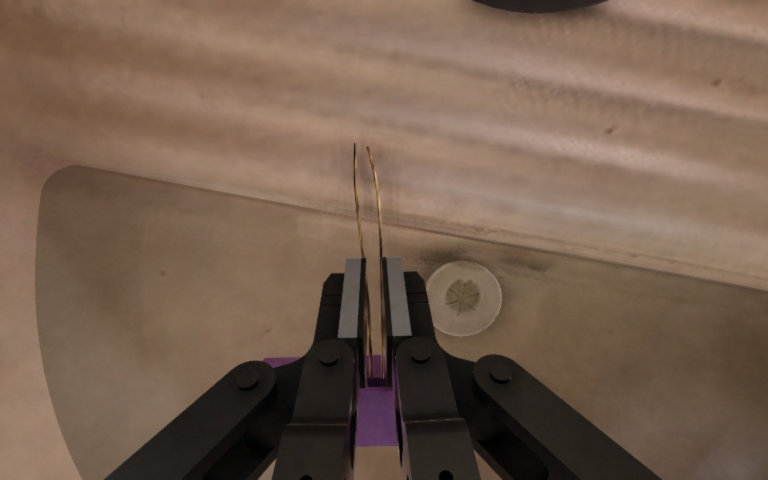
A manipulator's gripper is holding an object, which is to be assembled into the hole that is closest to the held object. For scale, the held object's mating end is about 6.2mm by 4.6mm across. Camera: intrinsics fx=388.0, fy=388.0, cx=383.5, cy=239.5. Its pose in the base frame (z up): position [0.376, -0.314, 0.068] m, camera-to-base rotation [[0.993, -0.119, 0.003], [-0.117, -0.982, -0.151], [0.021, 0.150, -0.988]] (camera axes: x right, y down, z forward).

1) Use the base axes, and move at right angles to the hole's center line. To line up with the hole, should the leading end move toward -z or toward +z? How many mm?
2.6 mm +z
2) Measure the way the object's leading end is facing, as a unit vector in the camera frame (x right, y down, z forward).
[0.05, 0.99, 0.13]
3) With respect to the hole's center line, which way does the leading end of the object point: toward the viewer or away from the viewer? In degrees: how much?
1 deg toward
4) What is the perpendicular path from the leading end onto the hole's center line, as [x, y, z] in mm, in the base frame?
[0.3, 0.0, 2.6]
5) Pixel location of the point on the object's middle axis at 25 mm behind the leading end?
(373, 311)
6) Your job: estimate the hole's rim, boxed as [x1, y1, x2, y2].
[366, 377, 388, 387]
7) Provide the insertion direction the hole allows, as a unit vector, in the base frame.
[-0.09, -1.00, 0.00]
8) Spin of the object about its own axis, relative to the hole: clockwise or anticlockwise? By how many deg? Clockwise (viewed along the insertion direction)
1 deg clockwise
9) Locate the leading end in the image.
(376, 376)
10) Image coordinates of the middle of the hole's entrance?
(377, 382)
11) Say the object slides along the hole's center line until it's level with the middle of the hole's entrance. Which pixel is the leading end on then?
(376, 378)
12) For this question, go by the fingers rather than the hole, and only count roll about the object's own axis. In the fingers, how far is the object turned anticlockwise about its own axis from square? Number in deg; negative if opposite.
-3
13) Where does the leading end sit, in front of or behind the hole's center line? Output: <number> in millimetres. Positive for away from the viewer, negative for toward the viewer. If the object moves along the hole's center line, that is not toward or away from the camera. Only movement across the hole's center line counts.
2.6
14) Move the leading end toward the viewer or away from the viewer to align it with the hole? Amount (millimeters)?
2.6 mm toward
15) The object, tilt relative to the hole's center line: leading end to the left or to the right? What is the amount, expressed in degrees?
1 deg right
